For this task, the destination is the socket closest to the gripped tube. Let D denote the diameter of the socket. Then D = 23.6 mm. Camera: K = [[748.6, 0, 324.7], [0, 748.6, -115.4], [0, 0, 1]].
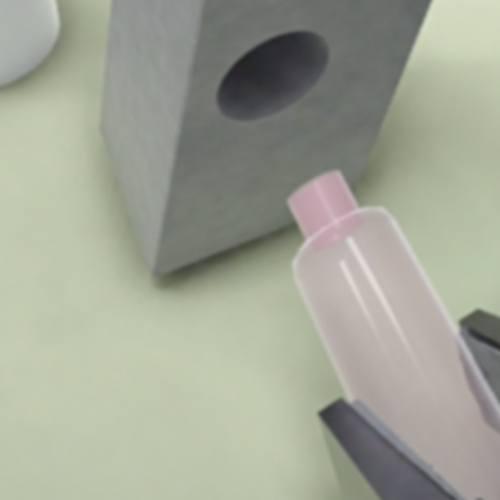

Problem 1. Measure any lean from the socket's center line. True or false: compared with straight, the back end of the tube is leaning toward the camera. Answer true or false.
false
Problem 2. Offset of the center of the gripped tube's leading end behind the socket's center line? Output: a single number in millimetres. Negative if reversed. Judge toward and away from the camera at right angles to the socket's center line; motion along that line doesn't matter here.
11.2
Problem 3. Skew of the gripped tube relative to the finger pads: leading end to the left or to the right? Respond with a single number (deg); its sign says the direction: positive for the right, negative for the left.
0
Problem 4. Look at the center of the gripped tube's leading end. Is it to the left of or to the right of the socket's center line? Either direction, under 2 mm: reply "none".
Left
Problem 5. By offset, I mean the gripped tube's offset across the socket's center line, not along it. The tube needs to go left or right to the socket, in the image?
Right
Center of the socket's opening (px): (274, 77)
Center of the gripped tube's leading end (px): (313, 186)
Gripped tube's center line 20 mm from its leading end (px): (368, 294)
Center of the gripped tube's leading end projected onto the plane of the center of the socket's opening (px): (273, 114)
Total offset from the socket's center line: 11.9 mm
